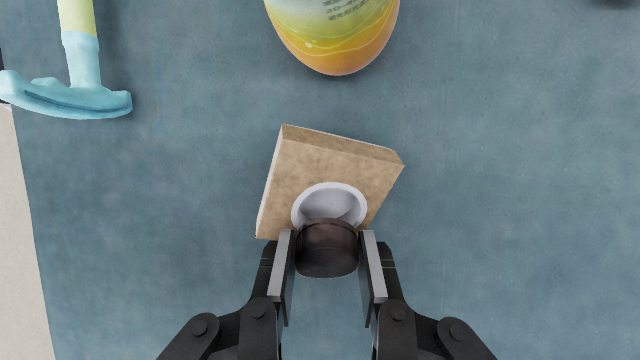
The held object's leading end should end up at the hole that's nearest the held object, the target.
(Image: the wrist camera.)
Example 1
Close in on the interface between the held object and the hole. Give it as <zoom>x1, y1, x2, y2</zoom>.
<zoom>260, 170, 390, 300</zoom>
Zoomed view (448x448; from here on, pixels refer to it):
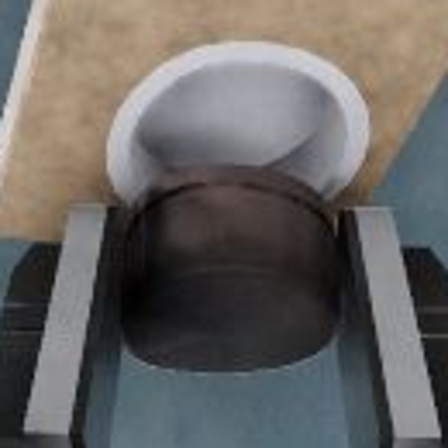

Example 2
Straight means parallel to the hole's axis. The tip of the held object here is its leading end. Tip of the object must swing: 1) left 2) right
1

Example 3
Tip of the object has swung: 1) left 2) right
2

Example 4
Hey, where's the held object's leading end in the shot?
(227, 225)

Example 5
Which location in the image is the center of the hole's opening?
(236, 148)

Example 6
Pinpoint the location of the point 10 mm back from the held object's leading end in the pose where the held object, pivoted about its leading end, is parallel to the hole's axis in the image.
(237, 280)

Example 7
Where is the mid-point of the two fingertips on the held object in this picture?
(230, 281)

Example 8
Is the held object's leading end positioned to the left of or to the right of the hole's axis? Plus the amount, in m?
0.0036 m left

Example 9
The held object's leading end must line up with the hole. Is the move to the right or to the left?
Right

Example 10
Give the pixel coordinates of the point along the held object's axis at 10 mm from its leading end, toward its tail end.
(228, 285)

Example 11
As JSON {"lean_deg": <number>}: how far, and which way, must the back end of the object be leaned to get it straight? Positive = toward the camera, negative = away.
{"lean_deg": 6}

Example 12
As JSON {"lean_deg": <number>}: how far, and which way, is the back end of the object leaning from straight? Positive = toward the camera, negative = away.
{"lean_deg": -6}

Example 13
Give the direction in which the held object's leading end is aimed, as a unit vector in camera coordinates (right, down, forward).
[0.00, -0.70, 0.71]

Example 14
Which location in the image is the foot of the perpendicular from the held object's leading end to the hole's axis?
(242, 173)

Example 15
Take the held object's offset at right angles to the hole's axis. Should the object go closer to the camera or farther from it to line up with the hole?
Closer

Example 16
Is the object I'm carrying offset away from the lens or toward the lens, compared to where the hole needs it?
It's offset away from the lens.

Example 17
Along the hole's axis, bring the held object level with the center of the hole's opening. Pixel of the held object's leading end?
(222, 200)
